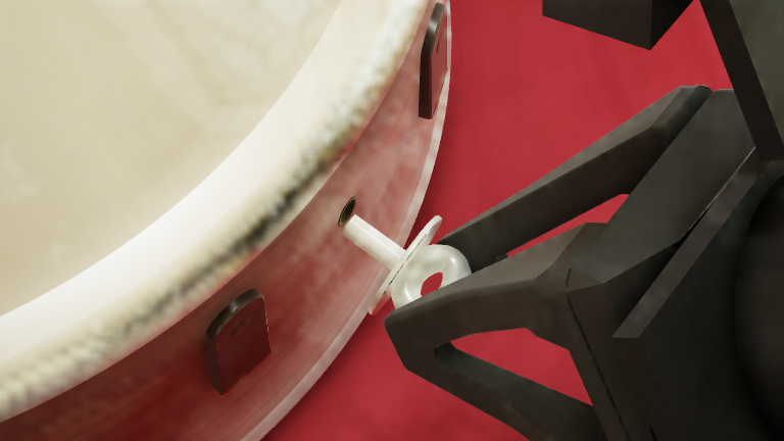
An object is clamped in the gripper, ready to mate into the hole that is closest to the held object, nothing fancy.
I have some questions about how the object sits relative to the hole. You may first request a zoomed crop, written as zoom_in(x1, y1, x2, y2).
zoom_in(300, 140, 490, 330)
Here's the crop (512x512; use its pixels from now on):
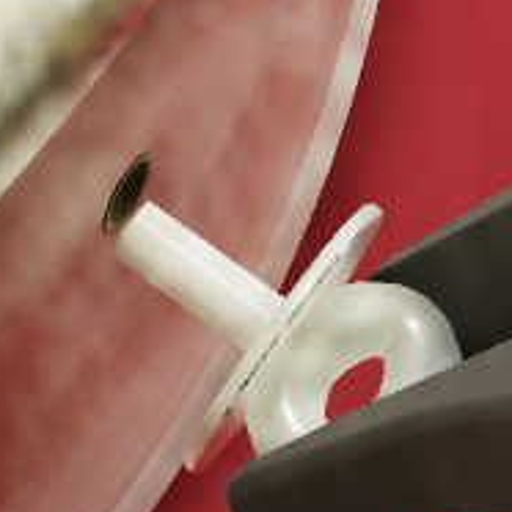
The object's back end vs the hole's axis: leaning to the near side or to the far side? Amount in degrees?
9° to the far side
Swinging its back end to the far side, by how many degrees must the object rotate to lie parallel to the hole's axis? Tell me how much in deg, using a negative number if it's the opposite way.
-9
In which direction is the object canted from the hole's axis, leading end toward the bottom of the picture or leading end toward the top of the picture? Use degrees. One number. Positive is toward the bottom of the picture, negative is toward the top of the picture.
-8
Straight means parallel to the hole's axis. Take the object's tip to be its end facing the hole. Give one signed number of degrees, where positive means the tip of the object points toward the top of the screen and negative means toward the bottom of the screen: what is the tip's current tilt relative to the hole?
8
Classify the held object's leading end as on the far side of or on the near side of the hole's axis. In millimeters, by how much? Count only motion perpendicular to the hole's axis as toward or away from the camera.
5.1 mm to the near side
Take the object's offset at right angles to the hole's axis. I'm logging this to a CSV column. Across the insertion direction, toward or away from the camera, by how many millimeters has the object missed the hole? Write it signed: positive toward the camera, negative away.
5.1
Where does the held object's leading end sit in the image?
(130, 228)
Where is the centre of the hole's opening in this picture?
(130, 195)
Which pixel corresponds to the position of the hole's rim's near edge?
(121, 190)
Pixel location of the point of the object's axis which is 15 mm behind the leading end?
(274, 331)
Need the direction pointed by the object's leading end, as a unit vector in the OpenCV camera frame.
[-0.81, -0.58, 0.09]
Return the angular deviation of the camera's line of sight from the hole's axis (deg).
75
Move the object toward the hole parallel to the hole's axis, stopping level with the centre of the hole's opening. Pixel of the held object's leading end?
(102, 213)
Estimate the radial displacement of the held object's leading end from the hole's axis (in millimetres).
5.7
